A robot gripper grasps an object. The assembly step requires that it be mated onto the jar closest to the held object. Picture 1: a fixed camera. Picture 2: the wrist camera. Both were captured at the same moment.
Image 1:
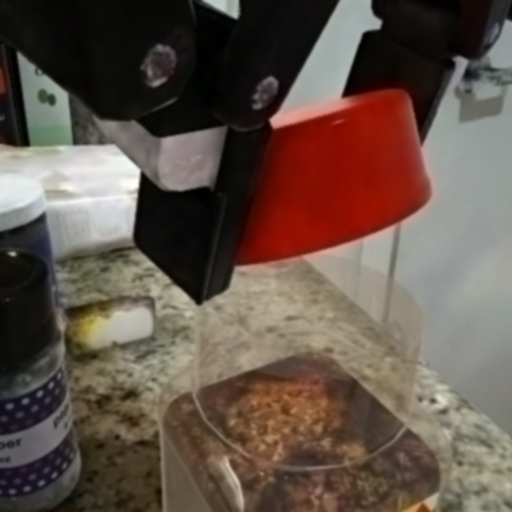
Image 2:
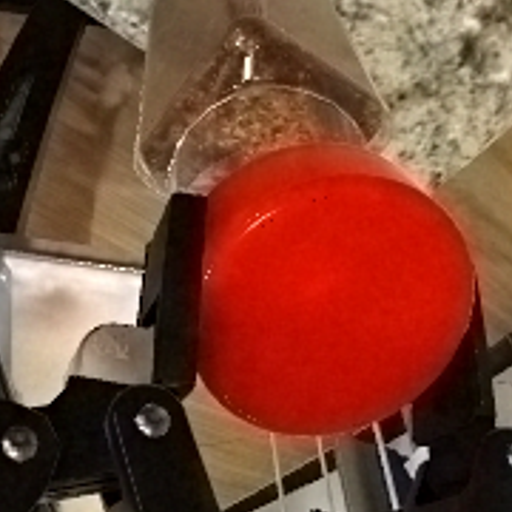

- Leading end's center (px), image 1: [298, 219]
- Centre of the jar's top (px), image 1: [306, 304]
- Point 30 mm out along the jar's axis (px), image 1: [315, 179]
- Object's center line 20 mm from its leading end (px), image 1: [275, 129]
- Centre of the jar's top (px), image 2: [280, 230]
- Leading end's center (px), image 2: [311, 271]
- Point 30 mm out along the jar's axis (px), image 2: [299, 328]
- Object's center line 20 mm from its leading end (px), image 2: [339, 318]
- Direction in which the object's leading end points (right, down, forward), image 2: [-0.22, -0.37, 0.90]
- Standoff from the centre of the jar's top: 19 mm
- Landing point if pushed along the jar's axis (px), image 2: [298, 214]
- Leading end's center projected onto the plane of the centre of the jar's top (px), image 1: [293, 291]
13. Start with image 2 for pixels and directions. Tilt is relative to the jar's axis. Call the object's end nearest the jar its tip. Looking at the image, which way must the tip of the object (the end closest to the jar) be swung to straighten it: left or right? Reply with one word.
right
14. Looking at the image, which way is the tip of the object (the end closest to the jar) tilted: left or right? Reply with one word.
left
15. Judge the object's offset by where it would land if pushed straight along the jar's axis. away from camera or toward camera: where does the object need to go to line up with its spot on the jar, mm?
away from camera, 4 mm
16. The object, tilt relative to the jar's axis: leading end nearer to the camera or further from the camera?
Further
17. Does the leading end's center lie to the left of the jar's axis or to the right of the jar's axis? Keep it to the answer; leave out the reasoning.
Right
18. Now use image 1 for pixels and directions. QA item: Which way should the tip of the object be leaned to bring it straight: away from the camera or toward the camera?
The tip should be leaned 11° away from the camera.
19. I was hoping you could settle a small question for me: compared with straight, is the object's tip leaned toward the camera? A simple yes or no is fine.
Yes
